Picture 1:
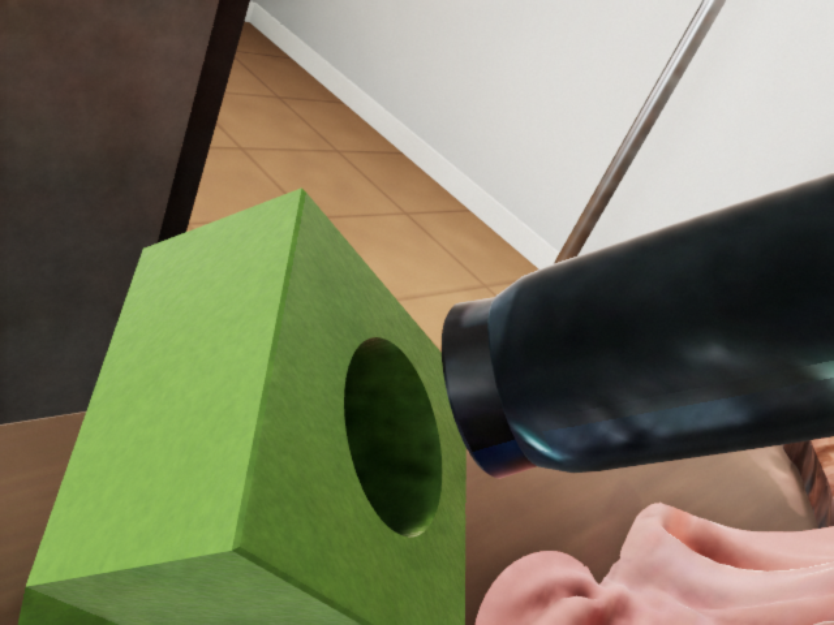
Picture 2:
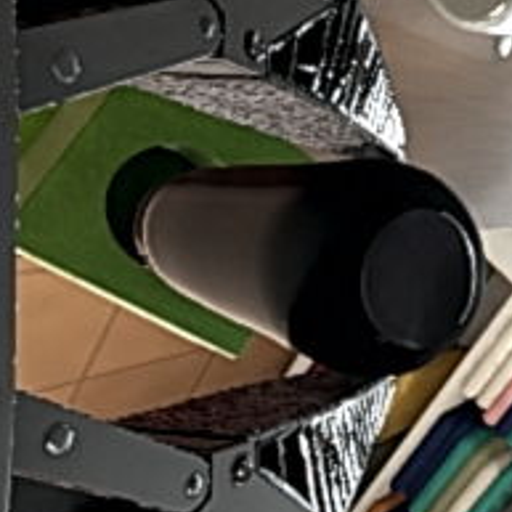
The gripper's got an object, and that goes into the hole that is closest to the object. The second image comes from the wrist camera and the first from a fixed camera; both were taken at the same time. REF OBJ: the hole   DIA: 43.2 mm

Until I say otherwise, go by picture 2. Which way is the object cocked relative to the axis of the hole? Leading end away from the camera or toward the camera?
away

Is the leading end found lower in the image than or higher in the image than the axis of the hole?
lower

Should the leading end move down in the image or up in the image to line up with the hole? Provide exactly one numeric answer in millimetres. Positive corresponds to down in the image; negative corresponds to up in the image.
-5.4

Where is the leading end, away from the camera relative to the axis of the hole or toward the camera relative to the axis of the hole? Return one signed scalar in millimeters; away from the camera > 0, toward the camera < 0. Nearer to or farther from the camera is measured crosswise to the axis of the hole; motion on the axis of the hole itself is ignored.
-0.1
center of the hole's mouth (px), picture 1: (397, 434)
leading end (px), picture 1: (477, 390)
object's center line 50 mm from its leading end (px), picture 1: (725, 331)
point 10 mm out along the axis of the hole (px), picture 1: (439, 424)
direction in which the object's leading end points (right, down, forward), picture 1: [-0.90, 0.26, 0.36]
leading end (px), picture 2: (200, 230)
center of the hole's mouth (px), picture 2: (180, 210)
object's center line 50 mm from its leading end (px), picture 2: (264, 244)
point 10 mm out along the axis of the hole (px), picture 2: (191, 212)
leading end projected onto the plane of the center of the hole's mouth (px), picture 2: (177, 226)
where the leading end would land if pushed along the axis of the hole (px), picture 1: (394, 409)
